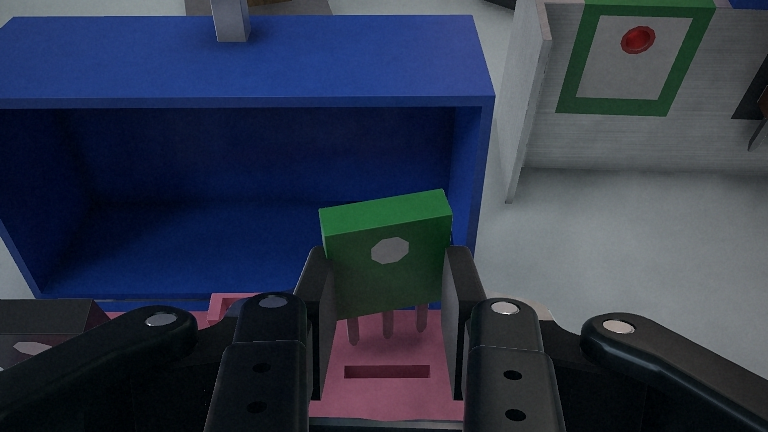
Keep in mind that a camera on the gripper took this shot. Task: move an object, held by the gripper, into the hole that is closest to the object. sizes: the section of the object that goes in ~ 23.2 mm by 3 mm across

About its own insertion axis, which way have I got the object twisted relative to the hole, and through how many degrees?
Counterclockwise, through 12 degrees.
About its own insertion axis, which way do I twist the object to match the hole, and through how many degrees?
Clockwise, through 12 degrees.
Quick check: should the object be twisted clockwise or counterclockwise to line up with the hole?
clockwise
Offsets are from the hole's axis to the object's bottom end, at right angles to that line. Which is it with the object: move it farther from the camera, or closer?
Move it closer to the camera, 9.5 mm.
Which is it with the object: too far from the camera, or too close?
Too far from the camera, 9.5 mm.
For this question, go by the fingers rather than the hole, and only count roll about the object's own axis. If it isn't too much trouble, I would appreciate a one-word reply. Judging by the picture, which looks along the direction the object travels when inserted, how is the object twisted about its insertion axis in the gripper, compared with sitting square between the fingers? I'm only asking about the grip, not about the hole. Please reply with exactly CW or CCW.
CCW
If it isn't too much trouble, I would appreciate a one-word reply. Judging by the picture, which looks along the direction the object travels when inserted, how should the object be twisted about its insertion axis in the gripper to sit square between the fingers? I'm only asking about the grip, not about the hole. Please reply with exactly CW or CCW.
CW
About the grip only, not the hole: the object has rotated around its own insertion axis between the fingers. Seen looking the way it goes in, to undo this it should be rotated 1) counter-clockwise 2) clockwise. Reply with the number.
2
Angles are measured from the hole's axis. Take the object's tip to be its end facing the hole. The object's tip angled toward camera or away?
toward
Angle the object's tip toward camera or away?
away
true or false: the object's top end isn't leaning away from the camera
false
